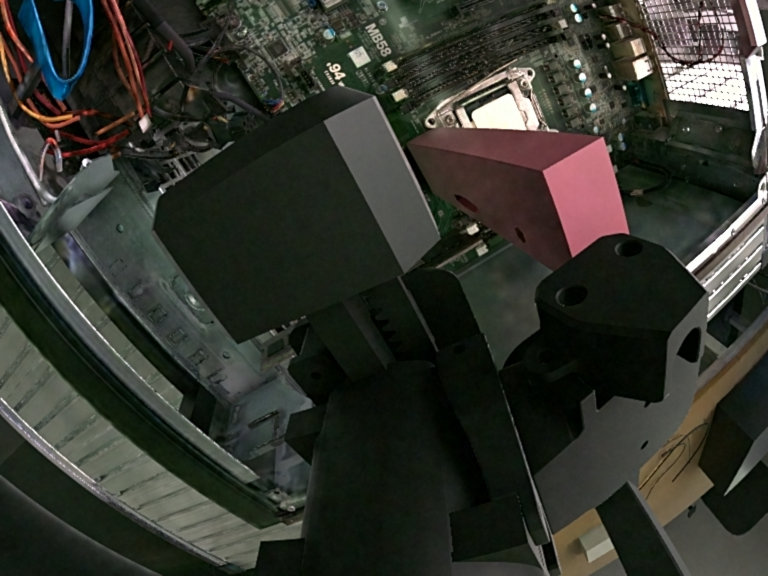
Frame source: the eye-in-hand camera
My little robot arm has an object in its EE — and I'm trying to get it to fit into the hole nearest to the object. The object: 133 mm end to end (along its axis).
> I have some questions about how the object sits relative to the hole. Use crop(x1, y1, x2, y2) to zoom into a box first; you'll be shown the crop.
crop(380, 160, 520, 300)
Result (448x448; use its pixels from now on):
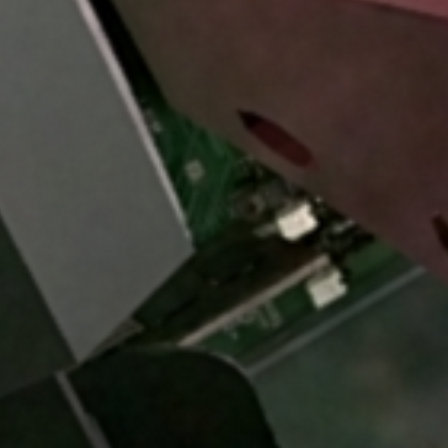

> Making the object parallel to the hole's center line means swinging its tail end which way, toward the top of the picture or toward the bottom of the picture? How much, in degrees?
0°

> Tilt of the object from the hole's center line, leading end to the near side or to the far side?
far side

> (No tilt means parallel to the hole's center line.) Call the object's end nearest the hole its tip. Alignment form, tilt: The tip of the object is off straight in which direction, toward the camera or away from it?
The tip is off straight by 8° away from the camera.

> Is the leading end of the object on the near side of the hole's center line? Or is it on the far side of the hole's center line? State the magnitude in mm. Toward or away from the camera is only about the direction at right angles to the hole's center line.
Hard to tell from this view: probably between 4.0 mm to the near side and 7.0 mm to the far side. A closer look or another angle would help.

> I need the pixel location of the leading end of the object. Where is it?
(283, 238)

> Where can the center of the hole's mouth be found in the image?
(275, 139)

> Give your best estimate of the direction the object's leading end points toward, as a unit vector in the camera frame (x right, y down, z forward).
[0.86, -0.51, 0.06]

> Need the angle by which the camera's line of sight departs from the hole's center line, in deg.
77°

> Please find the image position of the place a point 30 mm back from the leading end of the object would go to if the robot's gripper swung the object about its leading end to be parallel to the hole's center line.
(136, 325)

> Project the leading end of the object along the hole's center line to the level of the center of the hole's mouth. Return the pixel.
(318, 217)
